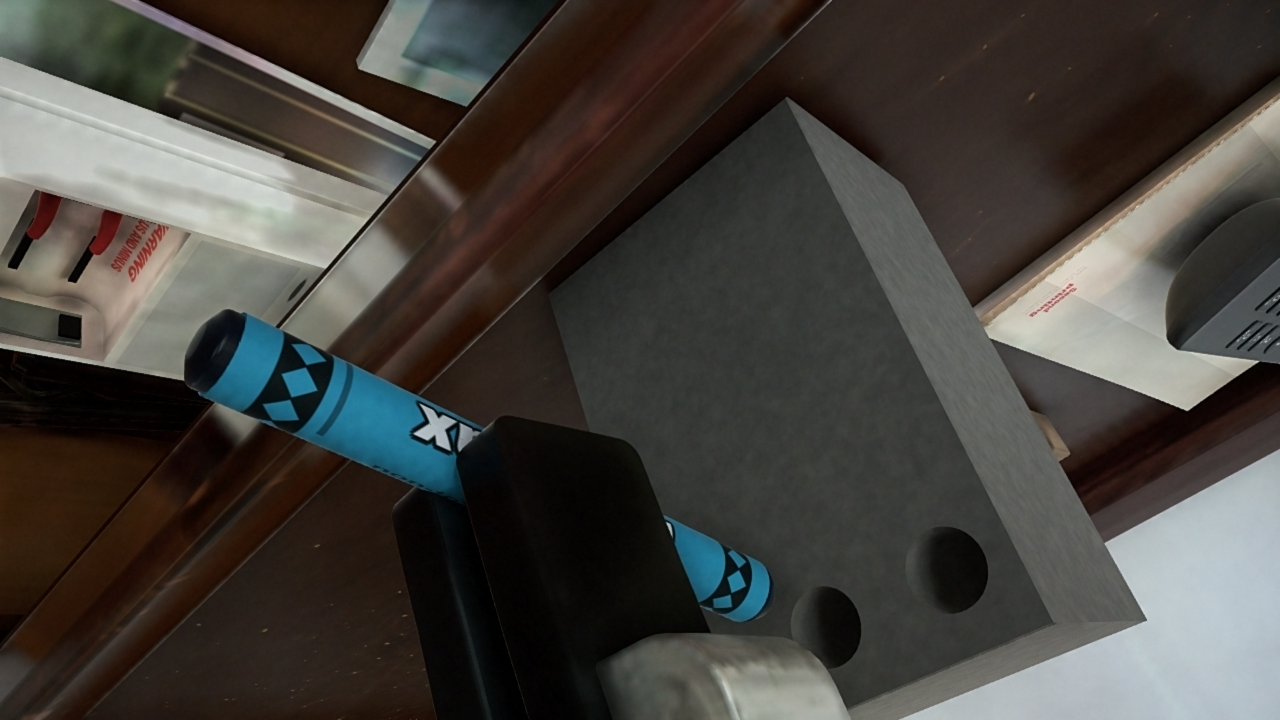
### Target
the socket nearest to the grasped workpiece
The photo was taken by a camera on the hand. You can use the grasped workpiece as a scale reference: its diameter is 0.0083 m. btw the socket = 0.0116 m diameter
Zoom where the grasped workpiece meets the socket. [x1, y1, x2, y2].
[700, 420, 1000, 720]
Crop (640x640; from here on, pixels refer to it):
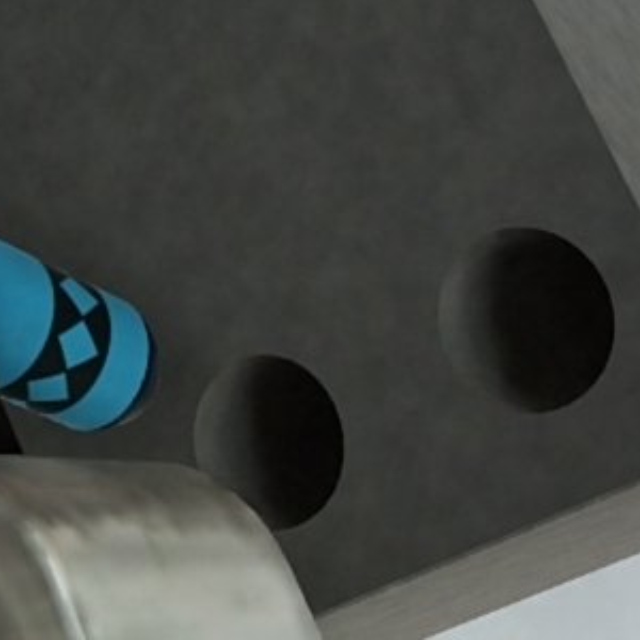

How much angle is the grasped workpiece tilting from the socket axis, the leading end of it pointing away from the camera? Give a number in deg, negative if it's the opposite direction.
-8
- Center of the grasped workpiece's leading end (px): (127, 377)
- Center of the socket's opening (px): (267, 441)
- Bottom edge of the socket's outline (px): (271, 530)
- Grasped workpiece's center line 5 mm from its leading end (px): (74, 353)
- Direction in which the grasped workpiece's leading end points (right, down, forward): [0.71, 0.43, 0.55]
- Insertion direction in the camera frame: [0.64, 0.19, 0.74]

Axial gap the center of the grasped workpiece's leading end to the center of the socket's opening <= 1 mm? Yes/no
No
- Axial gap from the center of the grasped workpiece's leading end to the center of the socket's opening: 17.8 mm
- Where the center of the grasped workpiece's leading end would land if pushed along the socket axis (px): (269, 380)
